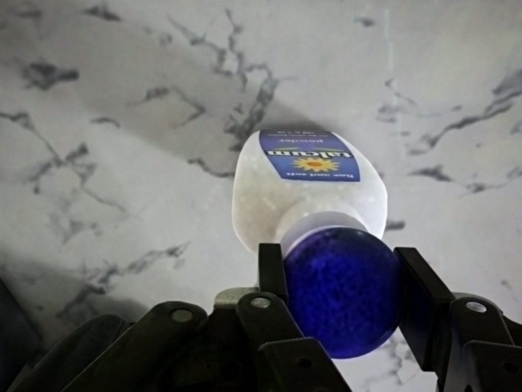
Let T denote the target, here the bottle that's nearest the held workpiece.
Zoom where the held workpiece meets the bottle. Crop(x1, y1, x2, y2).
crop(240, 180, 450, 390)
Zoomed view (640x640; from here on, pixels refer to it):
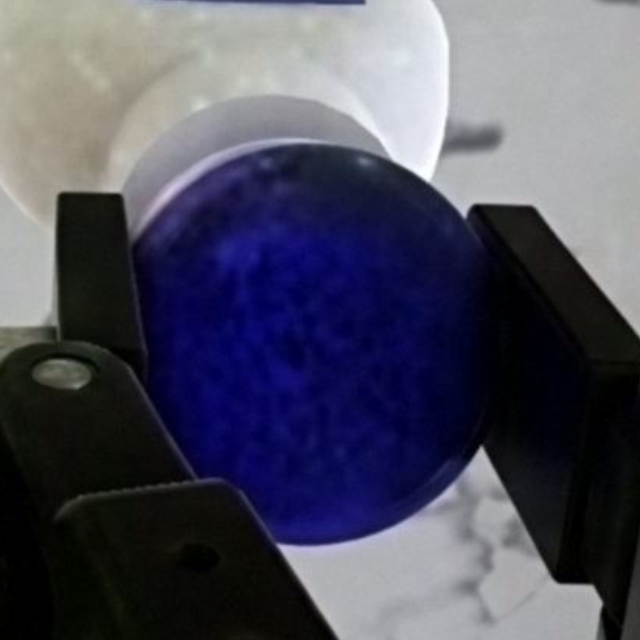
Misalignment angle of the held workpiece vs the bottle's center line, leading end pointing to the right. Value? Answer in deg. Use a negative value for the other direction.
-7
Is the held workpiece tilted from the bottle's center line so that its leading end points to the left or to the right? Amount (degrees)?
Left, 7°
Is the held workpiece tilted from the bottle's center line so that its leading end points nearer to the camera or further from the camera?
Further
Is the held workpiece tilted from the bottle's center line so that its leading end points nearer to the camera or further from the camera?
Further
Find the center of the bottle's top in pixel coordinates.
(261, 236)
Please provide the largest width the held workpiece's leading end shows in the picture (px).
372 px
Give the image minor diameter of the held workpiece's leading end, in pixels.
364 px
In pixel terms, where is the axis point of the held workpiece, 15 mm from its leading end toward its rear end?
(314, 346)
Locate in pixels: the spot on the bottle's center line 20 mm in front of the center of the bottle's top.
(288, 315)
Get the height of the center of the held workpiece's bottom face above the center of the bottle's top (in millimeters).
20.6 mm
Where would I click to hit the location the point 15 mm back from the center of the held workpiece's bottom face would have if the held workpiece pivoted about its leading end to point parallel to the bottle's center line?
(310, 395)
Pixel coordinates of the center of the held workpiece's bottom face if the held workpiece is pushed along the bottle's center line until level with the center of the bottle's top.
(258, 241)
